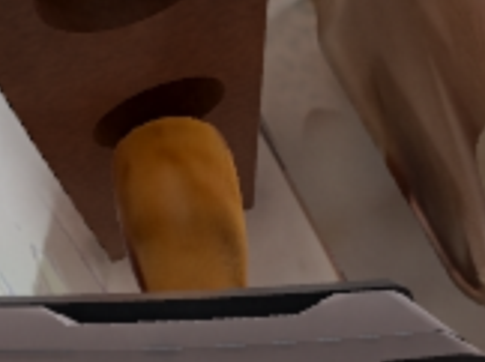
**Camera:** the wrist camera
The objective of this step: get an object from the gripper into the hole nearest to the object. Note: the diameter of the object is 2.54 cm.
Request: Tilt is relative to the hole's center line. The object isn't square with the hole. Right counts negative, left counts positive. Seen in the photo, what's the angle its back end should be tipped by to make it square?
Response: -11°
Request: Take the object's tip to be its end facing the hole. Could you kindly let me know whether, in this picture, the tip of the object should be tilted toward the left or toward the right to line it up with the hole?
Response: The tip should be tilted toward the left.
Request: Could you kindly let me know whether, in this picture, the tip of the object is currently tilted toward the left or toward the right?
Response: The tip is tilted toward the right.
